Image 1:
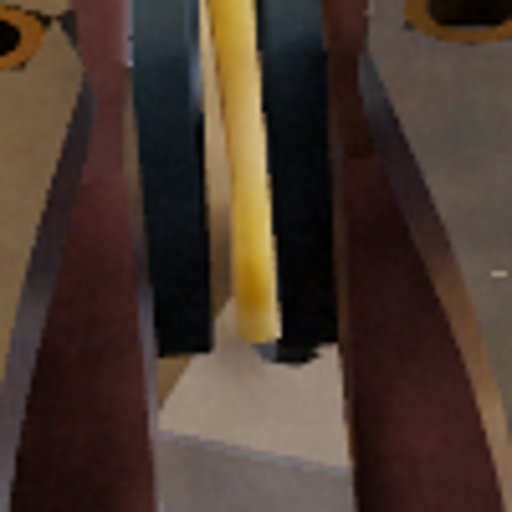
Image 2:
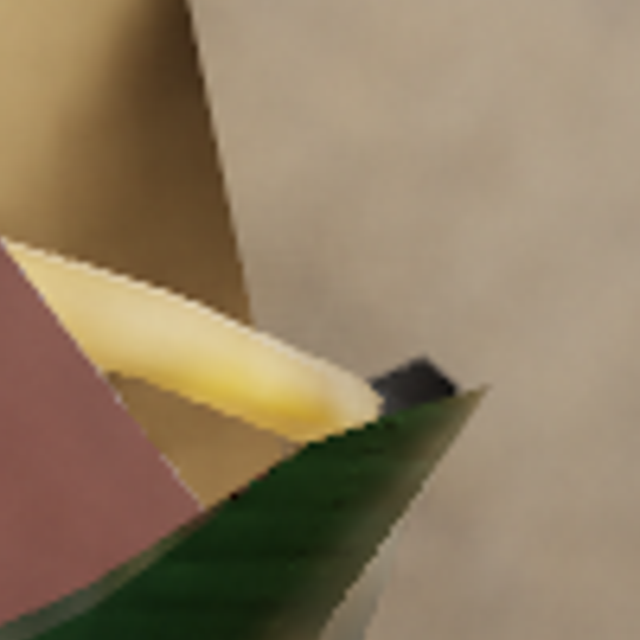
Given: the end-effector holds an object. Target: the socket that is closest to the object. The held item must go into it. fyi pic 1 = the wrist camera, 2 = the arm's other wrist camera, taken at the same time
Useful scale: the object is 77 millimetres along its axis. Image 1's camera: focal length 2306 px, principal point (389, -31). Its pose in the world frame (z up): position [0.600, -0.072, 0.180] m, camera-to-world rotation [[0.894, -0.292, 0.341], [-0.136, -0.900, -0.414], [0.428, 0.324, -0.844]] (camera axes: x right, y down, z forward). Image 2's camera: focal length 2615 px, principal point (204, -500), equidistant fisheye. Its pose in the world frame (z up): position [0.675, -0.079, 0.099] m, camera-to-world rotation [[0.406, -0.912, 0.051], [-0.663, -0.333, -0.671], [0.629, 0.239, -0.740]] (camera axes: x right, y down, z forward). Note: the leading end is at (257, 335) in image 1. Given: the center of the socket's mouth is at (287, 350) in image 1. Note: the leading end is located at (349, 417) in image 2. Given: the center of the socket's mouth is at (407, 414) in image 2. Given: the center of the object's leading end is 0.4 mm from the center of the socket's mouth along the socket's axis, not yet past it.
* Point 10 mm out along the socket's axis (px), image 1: (300, 236)
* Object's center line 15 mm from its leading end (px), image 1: (250, 162)
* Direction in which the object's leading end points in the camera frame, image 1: [0.02, 0.95, 0.31]
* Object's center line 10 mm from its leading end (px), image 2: (211, 362)
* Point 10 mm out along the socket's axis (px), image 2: (297, 341)
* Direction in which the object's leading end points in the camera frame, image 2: [0.63, 0.48, 0.61]
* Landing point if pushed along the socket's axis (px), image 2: (353, 419)
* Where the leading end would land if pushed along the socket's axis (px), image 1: (257, 339)
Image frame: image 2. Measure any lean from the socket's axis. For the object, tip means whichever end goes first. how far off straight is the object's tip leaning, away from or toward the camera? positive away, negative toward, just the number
-4°
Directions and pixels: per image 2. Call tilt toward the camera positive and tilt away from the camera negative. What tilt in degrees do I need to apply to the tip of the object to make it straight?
-4°
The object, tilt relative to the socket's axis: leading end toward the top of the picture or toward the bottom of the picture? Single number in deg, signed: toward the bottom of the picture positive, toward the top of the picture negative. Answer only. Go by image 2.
-7
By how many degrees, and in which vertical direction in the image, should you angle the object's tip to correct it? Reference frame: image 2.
7° down
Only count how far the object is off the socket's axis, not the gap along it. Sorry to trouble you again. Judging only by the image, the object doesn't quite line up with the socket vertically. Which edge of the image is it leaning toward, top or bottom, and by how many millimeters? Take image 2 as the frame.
Bottom, 1.6 mm
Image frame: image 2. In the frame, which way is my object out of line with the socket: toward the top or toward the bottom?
bottom
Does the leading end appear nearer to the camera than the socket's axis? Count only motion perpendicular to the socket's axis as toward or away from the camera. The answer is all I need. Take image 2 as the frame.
No
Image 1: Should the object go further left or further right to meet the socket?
right
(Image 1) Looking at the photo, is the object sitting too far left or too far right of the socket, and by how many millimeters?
Too far left, 2.5 mm
